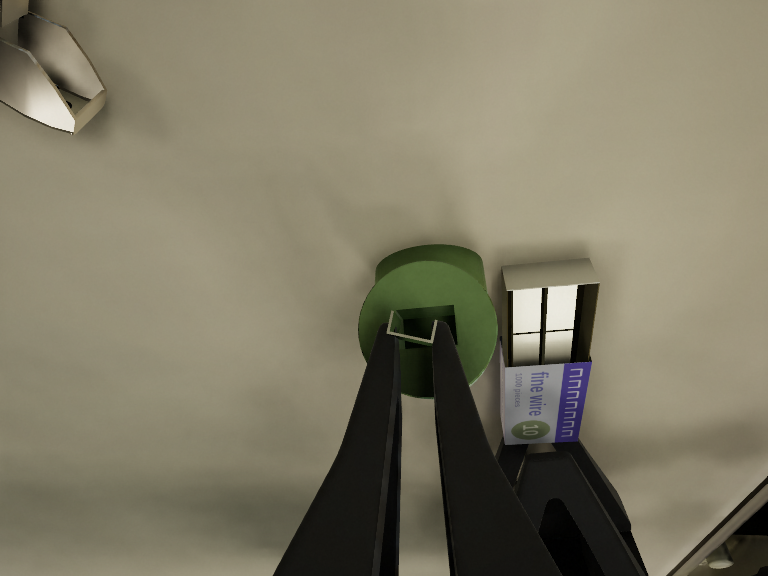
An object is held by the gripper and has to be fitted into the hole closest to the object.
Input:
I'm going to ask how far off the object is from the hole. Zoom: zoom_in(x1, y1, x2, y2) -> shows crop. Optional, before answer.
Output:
zoom_in(360, 270, 480, 390)
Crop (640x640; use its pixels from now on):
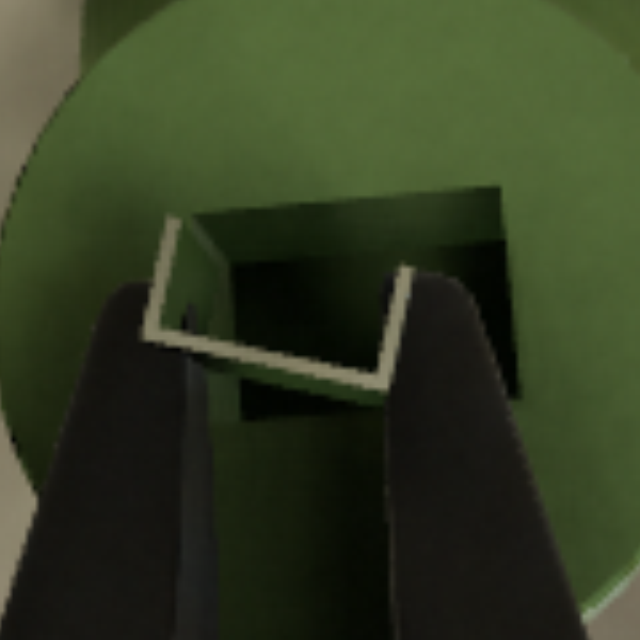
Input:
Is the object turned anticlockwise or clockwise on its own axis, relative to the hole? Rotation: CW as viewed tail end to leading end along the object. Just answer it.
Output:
Clockwise
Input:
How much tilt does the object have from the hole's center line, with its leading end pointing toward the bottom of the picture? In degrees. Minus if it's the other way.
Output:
-5
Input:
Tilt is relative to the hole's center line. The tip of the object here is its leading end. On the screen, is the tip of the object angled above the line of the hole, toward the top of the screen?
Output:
Yes
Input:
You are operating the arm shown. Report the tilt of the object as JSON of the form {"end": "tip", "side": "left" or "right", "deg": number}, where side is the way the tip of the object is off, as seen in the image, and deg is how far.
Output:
{"end": "tip", "side": "left", "deg": 4}
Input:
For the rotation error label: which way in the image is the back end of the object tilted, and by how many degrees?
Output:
Right, 4°
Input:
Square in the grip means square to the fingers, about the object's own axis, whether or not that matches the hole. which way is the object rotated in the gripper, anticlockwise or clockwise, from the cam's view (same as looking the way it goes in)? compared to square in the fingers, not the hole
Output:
clockwise
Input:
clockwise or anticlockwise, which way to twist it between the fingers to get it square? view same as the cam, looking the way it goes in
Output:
anticlockwise
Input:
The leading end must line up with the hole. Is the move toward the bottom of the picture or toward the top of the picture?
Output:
Up
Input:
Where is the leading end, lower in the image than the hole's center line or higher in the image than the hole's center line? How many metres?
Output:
0.0018 m lower
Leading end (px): (297, 337)
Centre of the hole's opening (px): (353, 304)
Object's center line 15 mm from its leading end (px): (286, 319)
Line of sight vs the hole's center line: 9°
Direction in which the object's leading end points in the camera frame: [0.09, 0.14, 0.99]
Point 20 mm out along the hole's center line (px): (312, 230)
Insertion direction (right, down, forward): [0.16, 0.22, 0.96]
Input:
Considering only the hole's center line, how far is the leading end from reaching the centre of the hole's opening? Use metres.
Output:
Hard to tell from nearly end-on: roughly 0.0000 to 0.0110 m. A look from the side would settle it.
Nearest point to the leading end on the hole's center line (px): (348, 296)
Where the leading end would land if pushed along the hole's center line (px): (303, 345)
